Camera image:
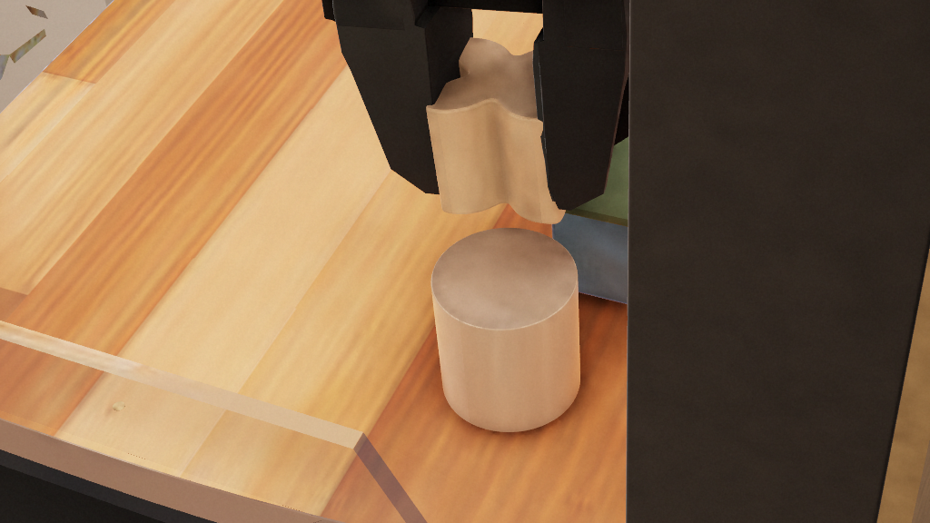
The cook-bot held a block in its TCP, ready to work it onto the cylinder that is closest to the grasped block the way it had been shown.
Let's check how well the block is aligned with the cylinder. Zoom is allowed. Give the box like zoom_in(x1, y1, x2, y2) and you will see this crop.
zoom_in(250, 0, 700, 450)
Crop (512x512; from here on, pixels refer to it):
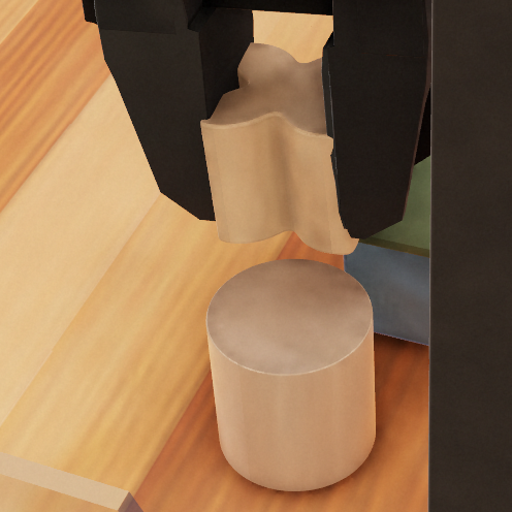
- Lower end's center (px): x=303, y=206
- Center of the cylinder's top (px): x=289, y=313
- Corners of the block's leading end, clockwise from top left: x=258, y=158, x=389, y=171, x=353, y=259, x=215, y=243
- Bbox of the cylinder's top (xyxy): [206, 257, 372, 373]
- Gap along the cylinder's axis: 10 mm
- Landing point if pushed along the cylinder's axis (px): x=306, y=250

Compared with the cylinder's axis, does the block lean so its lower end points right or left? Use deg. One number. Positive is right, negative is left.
+3

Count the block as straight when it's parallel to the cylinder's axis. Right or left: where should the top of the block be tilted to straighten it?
right

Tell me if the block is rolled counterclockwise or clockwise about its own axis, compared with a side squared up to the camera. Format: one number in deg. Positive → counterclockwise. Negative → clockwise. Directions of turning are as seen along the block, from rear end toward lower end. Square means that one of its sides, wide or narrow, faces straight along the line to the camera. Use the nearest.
-20

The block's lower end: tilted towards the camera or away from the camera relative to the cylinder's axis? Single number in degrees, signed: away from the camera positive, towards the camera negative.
-3

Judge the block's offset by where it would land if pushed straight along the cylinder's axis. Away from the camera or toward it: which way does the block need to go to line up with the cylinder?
toward

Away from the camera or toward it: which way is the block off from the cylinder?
away
